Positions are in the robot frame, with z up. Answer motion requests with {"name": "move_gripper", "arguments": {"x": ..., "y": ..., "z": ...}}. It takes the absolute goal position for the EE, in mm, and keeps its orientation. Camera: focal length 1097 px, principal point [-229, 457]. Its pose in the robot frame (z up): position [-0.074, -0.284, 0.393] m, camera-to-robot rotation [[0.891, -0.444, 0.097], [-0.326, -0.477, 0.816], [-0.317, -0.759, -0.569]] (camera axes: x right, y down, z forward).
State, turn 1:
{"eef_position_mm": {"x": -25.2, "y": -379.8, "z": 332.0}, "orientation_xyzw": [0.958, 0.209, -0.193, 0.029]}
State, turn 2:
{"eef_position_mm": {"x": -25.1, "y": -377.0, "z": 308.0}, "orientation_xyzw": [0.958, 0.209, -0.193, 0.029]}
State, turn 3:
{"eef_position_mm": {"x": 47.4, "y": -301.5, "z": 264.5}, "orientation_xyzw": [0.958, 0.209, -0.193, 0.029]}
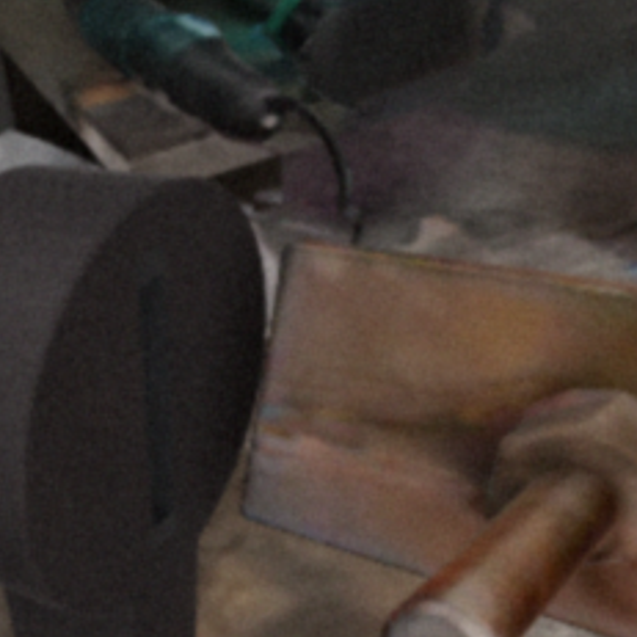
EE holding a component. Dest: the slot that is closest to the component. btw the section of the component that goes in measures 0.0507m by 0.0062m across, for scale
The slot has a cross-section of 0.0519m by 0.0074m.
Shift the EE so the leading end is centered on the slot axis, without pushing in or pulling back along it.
{"name": "move_gripper", "arguments": {"x": 41.0, "y": -304.4, "z": 259.5}}

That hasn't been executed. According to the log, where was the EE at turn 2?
{"x": -25.1, "y": -377.0, "z": 308.0}

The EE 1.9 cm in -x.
{"name": "move_gripper", "arguments": {"x": 28.4, "y": -301.5, "z": 264.5}}

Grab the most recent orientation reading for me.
[0.958, 0.209, -0.193, 0.029]
